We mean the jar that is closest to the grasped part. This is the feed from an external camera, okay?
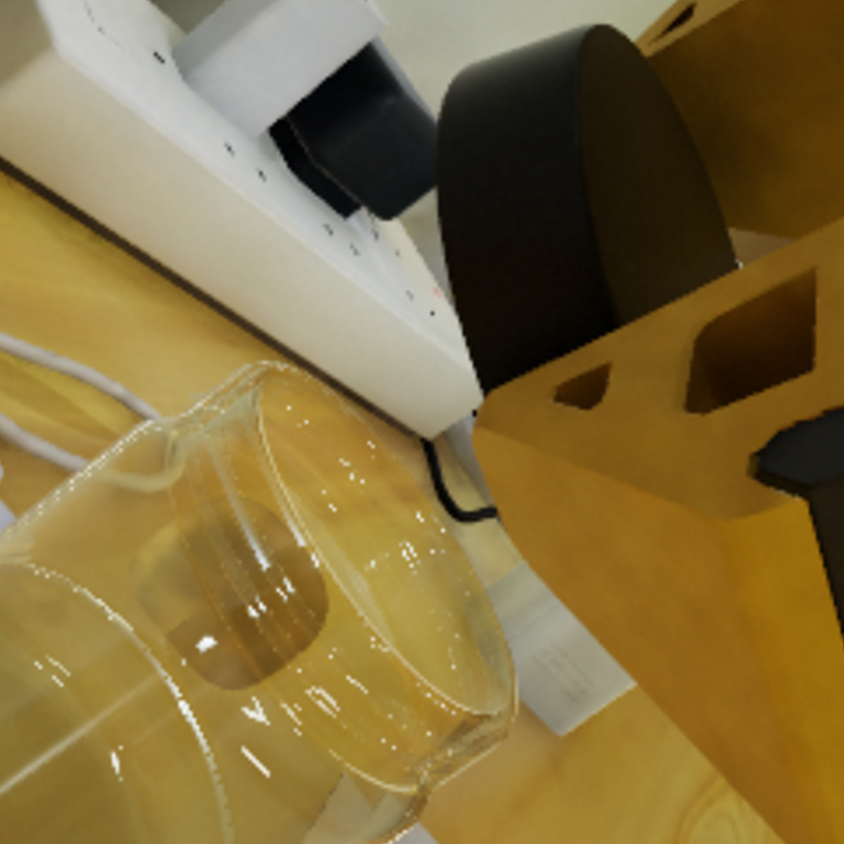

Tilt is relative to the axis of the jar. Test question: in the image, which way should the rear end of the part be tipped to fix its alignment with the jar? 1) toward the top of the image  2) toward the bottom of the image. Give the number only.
1

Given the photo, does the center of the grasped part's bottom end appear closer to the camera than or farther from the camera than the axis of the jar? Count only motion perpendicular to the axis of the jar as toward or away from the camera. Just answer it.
closer

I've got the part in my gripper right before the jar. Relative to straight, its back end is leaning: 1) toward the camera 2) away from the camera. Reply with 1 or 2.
1

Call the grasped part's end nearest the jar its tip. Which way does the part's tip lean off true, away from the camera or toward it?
Away

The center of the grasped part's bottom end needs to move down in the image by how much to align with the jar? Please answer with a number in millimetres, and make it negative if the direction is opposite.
8.4

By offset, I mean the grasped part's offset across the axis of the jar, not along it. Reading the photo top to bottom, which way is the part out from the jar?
Toward the top

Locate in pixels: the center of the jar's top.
(387, 534)

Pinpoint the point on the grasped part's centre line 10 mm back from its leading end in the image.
(645, 284)

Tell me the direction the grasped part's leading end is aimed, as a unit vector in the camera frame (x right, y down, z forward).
[-0.85, 0.27, 0.45]

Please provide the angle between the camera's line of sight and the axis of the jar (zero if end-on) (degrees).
73 degrees

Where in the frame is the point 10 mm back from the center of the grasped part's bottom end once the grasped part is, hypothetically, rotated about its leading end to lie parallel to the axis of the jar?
(631, 247)

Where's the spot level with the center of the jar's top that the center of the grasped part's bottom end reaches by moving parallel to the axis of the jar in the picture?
(328, 473)
